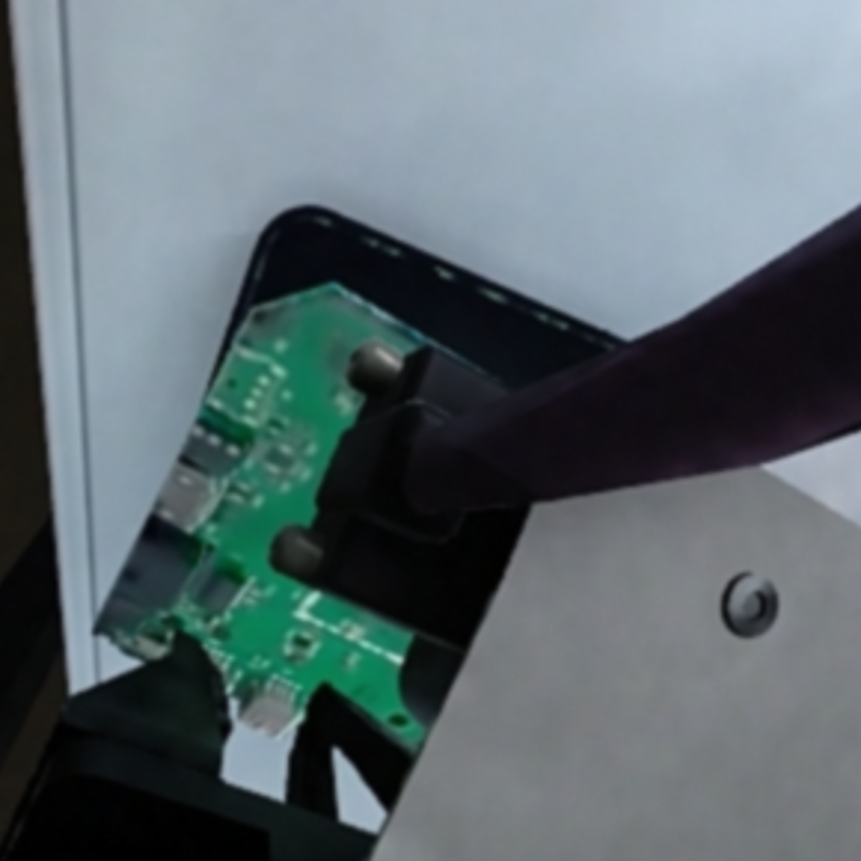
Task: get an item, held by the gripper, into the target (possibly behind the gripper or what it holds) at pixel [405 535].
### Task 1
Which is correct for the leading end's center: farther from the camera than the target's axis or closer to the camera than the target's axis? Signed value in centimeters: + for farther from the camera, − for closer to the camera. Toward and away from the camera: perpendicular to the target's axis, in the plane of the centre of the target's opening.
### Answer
0.4
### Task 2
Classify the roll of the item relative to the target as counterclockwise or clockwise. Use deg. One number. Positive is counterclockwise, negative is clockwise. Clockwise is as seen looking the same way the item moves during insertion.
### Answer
-7
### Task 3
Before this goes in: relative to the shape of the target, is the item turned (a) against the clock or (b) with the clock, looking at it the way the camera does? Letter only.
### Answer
b
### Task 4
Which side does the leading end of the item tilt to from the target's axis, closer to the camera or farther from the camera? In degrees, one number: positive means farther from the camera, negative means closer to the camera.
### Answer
-5
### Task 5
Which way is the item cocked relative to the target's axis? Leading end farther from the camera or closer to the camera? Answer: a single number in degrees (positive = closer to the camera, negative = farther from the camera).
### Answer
5
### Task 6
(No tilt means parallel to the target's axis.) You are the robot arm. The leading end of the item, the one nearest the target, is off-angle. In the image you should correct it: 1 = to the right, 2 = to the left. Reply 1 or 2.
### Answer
2
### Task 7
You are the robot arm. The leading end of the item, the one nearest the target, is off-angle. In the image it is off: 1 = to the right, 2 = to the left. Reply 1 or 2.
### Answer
1
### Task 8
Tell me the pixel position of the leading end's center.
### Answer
(367, 586)
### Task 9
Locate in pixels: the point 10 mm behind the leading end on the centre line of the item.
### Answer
(371, 616)
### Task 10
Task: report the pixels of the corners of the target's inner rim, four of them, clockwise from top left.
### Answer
(280, 196), (768, 410), (481, 742), (130, 629)
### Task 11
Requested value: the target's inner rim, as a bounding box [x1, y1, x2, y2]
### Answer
[130, 196, 768, 742]
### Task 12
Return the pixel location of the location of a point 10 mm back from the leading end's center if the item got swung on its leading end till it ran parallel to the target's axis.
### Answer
(373, 613)
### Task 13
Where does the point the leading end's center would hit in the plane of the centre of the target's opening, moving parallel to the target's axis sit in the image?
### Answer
(362, 561)
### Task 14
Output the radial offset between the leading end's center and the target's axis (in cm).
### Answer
1.2
